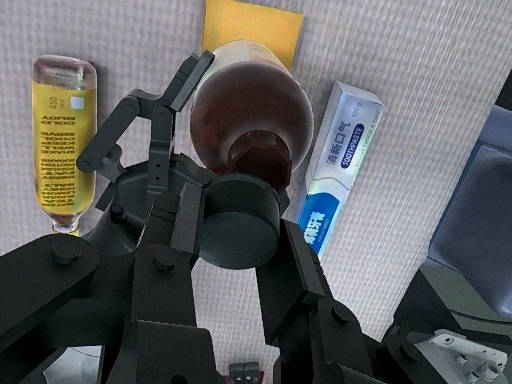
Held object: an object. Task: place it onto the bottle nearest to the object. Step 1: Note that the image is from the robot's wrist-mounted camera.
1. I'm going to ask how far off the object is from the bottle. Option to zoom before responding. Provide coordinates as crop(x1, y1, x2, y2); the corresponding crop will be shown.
crop(170, 140, 340, 310)
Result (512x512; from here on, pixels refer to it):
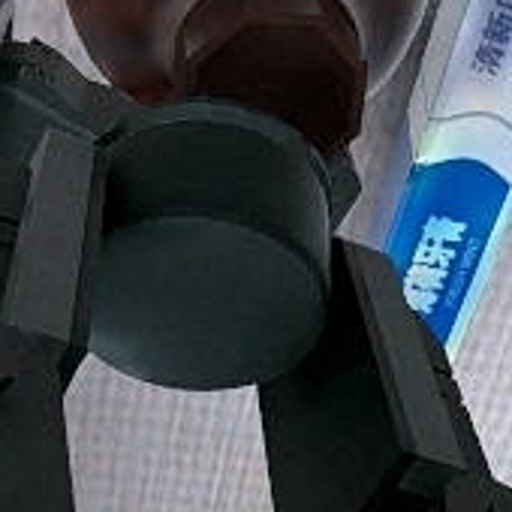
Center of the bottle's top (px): [275, 97]
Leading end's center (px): [205, 197]
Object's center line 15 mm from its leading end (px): [195, 293]
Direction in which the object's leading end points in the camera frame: [0.04, -0.65, 0.75]
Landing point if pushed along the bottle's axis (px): [202, 156]
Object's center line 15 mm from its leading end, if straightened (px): [210, 269]
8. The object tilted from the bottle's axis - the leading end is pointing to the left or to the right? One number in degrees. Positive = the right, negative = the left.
8
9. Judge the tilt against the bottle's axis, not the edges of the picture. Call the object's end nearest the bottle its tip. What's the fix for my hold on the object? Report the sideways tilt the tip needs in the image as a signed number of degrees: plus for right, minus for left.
-8°
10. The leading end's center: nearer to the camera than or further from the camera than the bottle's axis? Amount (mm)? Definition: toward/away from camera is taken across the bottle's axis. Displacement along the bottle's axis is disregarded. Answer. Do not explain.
Further, 6.7 mm
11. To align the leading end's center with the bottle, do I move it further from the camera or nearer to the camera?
Nearer
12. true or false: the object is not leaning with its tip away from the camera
true
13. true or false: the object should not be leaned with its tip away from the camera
false
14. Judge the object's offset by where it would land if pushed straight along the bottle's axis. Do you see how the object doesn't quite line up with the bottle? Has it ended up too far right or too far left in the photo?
It's ended up too far left.
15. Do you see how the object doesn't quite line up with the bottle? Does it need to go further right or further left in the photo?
It needs to go further right.
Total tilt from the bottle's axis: 14 deg
